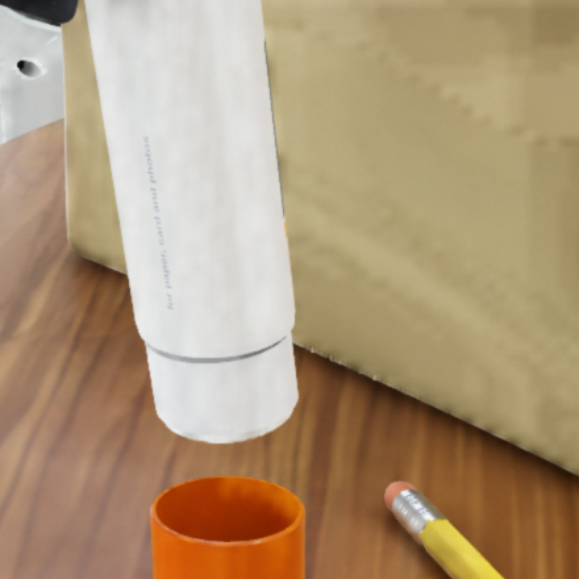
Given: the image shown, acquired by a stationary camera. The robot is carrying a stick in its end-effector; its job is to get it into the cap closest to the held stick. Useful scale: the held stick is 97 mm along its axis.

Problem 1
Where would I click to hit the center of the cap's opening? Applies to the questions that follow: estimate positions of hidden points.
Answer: (227, 509)
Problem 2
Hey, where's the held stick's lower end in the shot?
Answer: (228, 415)
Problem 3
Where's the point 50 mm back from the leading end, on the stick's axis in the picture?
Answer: (196, 142)
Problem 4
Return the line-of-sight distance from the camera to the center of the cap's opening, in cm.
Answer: 36.7 cm
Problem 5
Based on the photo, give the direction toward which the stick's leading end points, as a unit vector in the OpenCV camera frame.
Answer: [0.06, 0.85, 0.52]
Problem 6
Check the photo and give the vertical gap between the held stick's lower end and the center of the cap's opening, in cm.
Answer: 1.96 cm
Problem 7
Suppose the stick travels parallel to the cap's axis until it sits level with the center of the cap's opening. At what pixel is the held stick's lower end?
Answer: (230, 515)
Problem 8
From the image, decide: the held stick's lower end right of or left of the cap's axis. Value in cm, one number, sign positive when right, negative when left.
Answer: +0.05
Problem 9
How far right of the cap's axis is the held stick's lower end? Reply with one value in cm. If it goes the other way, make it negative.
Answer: +0.05
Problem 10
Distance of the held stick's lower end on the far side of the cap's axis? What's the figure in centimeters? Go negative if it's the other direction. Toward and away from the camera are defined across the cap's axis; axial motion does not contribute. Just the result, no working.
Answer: -0.20
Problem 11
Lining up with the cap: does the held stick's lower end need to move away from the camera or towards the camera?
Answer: away
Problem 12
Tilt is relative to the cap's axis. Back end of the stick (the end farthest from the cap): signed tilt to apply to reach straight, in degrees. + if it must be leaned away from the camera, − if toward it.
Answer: 3°
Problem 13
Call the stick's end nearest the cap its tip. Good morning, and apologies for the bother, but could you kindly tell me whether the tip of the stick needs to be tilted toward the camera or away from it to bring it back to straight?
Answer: Toward
